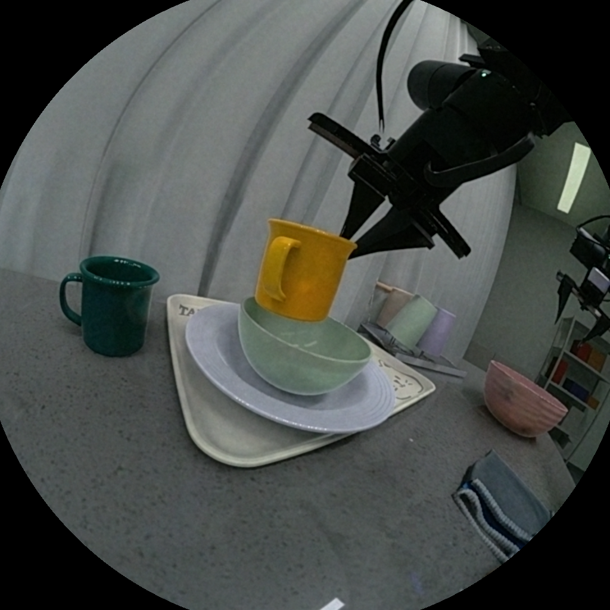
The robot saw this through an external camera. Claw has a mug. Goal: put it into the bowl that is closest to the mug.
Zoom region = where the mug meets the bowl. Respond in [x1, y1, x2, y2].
[50, 110, 380, 440]
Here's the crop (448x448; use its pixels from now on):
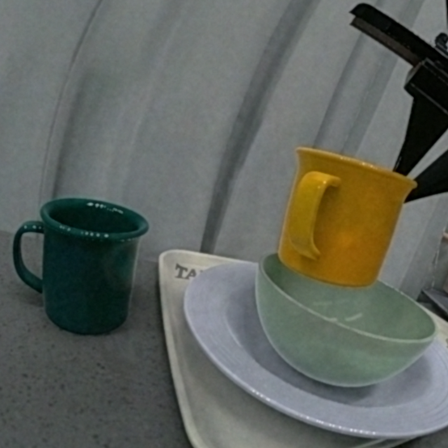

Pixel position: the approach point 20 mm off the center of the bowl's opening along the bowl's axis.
[362, 264]

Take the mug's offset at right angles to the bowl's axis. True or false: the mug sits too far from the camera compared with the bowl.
False

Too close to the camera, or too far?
Too close.

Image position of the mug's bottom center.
[327, 267]

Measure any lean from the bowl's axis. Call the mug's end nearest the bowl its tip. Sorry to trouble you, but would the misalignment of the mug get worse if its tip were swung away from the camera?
Yes

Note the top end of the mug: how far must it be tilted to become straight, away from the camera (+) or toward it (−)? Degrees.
4°

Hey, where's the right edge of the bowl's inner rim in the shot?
[434, 321]

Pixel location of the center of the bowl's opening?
[351, 289]

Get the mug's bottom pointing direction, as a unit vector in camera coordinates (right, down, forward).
[-0.28, 0.92, 0.27]

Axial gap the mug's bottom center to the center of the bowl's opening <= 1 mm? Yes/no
No

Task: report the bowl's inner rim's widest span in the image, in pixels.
185 px

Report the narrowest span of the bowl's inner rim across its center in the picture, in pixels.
54 px

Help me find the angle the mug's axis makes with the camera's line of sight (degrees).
73 deg

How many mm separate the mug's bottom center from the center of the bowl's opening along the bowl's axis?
11.6 mm

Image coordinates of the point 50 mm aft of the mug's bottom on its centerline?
[348, 195]

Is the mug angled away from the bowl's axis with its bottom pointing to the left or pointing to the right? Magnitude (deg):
Right, 5 deg

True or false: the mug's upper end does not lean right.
true

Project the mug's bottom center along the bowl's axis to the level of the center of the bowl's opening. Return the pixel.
[321, 282]
